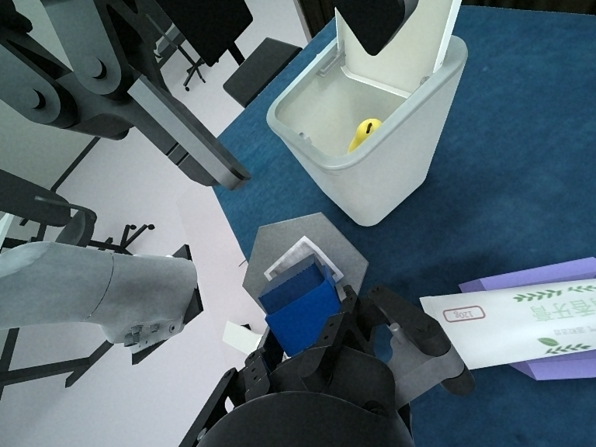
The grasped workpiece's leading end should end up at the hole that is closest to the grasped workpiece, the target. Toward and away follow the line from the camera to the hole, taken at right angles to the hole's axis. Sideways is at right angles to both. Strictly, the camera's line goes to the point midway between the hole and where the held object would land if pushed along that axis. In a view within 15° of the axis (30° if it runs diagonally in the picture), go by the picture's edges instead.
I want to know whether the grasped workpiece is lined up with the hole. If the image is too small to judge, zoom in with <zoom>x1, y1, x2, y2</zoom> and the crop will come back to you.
<zoom>210, 170, 370, 330</zoom>
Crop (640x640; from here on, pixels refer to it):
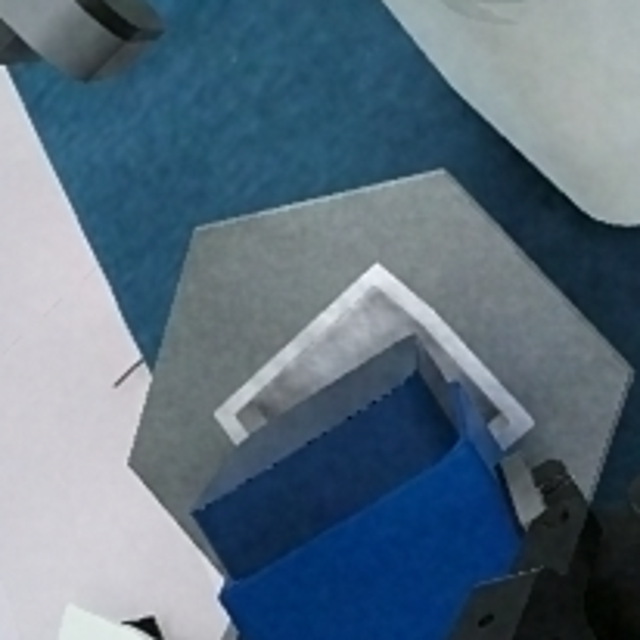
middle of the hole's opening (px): (366, 420)
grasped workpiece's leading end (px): (380, 466)
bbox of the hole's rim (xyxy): [228, 278, 512, 560]
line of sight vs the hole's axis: 18°
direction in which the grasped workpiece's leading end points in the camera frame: [0.08, -0.01, 1.00]
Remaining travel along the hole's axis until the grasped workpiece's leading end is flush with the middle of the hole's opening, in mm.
Unclear from this far: probably 0 to 23 mm. A closer look would help.
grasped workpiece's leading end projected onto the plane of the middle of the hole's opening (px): (387, 447)
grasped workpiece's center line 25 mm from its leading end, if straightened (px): (368, 499)
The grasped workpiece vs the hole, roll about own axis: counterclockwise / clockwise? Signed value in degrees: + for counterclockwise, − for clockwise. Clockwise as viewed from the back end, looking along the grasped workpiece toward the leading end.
-10
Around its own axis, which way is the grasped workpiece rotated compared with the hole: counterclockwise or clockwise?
clockwise
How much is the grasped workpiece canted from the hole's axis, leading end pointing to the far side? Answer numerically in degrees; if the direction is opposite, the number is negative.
3
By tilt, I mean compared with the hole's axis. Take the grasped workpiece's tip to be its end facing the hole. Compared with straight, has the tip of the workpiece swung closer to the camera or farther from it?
farther
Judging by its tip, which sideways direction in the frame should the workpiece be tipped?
Right
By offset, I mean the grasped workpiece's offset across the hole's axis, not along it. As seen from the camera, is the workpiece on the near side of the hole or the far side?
far
